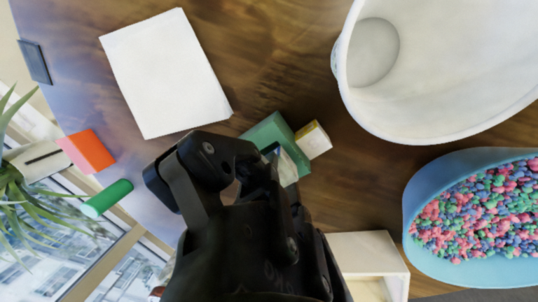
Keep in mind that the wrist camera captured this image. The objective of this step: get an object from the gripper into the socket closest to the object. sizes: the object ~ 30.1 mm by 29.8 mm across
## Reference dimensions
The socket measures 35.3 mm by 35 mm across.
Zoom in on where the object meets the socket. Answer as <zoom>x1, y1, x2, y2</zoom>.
<zoom>230, 110, 330, 210</zoom>
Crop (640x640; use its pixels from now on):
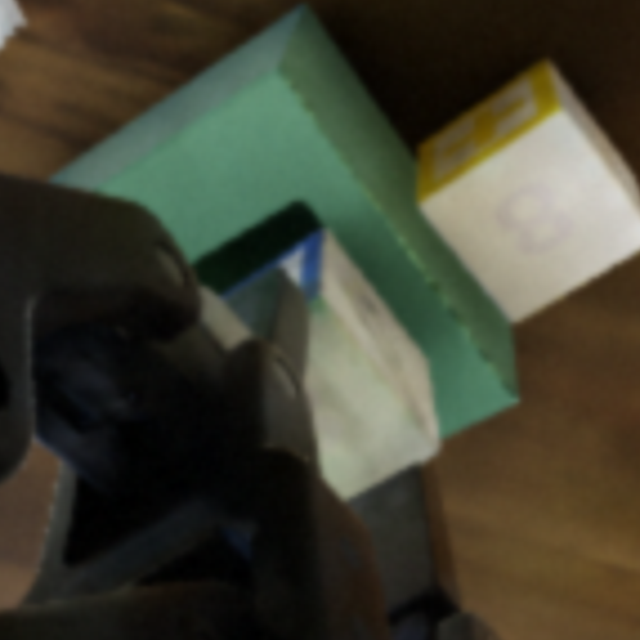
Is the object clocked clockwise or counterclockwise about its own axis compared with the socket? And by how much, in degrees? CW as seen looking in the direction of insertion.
counterclockwise, 2°
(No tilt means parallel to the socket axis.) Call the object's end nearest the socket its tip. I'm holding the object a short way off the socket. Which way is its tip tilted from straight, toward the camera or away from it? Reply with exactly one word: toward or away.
away
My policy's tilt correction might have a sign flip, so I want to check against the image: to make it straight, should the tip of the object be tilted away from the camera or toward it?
The tip should be tilted toward the camera.
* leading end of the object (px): (305, 340)
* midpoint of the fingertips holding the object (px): (303, 403)
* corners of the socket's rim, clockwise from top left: (137, 295), (301, 195), (419, 354), (256, 439)
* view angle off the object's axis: 24°
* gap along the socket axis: 3.2 mm
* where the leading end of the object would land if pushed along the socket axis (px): (307, 330)
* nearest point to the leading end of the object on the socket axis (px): (275, 333)
